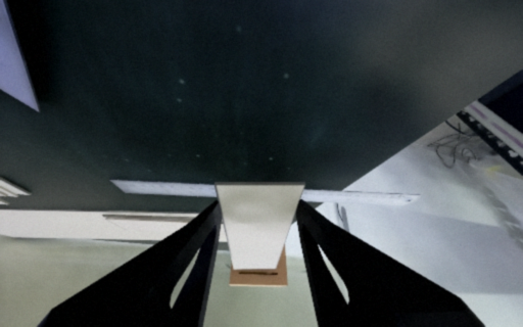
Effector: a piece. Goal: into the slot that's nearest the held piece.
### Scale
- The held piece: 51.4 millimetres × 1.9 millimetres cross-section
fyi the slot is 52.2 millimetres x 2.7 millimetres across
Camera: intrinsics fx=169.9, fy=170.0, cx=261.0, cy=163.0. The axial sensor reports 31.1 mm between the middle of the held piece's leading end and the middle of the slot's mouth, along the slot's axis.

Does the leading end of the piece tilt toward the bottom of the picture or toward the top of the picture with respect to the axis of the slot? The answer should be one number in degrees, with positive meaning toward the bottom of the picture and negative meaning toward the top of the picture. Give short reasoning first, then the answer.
Leading end at (254, 268)
50 mm back along its center line: (255, 253)
If it were straight, that would be at (258, 262)
The difference has a component of 8.7 px toward the top of the picture
At about 1.13 px/mm, that's 8.7 / 1.13 = 7.7 mm
Its rear end leans asin(7.7 / 50) = 9° that way, so its leading end points toward the bottom of the picture
So: 9

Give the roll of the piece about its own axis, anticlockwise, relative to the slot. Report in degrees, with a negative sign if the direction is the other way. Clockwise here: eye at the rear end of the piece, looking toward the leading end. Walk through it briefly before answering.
Across its leading end, its midline runs from (233, 268) to (275, 268)
Matched to the slot, that would run from (233, 267) to (275, 268)
So it's rolled about 1° anticlockwise
So: 1

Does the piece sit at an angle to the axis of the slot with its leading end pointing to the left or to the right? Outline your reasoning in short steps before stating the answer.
Leading end at (254, 268)
50 mm back along its center line: (255, 253)
If it were straight, that would be at (258, 262)
The difference has a component of 3.1 px to the left
At about 0.99 px/mm, that's 3.1 / 0.99 = 3.1 mm
Its rear end leans asin(3.1 / 50) = 4° that way, so its leading end points to the right
So: Right

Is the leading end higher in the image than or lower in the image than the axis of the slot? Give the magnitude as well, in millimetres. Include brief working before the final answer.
Leading end at (254, 268), slot at (258, 273)
Gap along the axis ≈ 31.1 mm
Pushed straight in, it lands at (253, 270)
Its miss has a component of 2.2 px toward the top of the picture
Scale that way ≈ 0.87 px/mm
Offset = 2.2 / 0.87 = 2.5 mm
So: Higher, 2.5 mm
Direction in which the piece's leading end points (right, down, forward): [-0.05, 0.72, 0.69]
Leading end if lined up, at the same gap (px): (261, 270)
